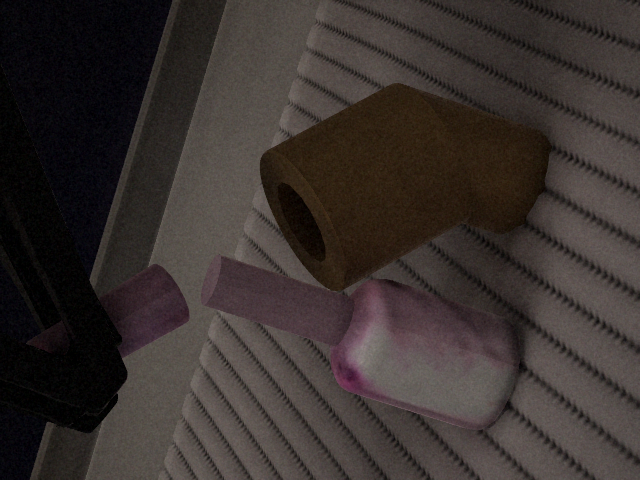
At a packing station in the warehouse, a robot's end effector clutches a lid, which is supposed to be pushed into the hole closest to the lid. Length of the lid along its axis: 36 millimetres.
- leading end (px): [173, 291]
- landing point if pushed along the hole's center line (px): [296, 224]
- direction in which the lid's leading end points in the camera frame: [0.82, -0.48, 0.32]
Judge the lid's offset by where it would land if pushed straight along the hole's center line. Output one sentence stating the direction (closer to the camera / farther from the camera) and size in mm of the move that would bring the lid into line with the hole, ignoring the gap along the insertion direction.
Move it 4 mm closer to the camera.
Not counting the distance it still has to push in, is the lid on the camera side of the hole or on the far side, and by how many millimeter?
On the far side, 4 mm.
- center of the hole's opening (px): [301, 222]
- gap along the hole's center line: 34 mm
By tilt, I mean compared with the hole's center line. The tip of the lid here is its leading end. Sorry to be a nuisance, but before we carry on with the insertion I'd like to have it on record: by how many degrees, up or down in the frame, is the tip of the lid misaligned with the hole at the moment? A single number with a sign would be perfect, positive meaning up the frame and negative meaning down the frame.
+2°
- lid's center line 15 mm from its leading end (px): [117, 324]
